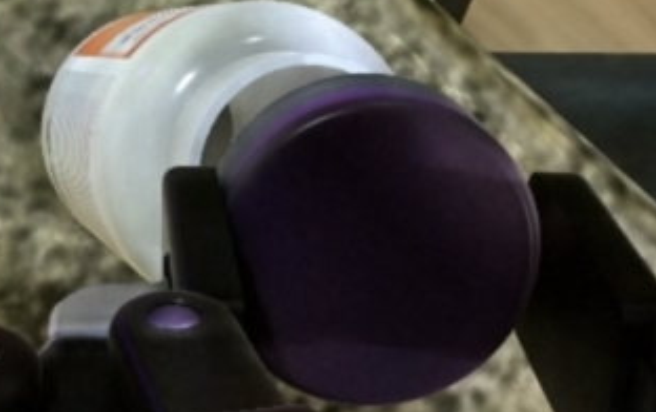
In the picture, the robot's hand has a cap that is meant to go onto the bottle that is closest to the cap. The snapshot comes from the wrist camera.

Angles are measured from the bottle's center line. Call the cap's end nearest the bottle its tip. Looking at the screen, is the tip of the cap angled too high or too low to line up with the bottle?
Too high
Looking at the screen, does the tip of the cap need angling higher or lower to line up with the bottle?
Lower
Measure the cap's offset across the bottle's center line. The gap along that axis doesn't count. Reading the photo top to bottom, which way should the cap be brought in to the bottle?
Toward the top
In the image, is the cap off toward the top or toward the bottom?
Bottom
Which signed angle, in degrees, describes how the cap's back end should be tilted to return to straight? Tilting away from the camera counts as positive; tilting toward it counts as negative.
+5.3°
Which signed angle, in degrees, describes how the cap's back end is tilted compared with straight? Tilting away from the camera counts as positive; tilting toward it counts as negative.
-5.3°
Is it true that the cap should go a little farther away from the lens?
No
